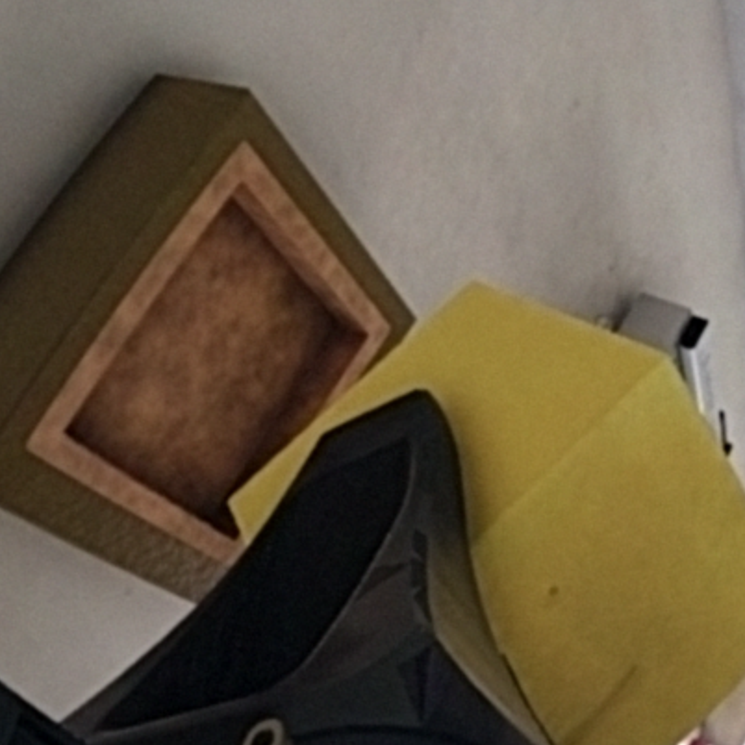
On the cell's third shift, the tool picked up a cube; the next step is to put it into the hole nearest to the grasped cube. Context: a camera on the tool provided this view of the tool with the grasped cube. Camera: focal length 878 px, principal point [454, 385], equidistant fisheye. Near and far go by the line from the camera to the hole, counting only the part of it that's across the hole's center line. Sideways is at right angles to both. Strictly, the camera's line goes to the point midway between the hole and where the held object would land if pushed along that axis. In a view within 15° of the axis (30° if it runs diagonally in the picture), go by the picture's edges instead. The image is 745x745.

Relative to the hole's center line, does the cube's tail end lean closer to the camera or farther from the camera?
Closer

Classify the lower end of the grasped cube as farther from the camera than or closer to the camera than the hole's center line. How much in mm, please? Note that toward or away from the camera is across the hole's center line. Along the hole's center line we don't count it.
Farther, 13.0 mm

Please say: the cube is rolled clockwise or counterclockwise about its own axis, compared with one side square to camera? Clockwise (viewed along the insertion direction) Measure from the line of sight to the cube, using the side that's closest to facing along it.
Clockwise

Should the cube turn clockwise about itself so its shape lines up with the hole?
No

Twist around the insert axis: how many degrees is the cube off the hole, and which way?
7°, clockwise
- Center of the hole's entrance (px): [235, 377]
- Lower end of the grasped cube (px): [443, 495]
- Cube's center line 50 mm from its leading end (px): [577, 622]
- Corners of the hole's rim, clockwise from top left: [242, 179], [370, 334], [234, 542], [60, 434]
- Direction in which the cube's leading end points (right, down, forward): [-0.40, -0.27, 0.88]
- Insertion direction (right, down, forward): [-0.78, -0.34, 0.52]
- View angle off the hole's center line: 45°
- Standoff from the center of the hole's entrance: 51.2 mm
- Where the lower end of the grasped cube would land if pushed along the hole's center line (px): [267, 403]
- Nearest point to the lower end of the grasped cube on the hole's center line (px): [416, 471]
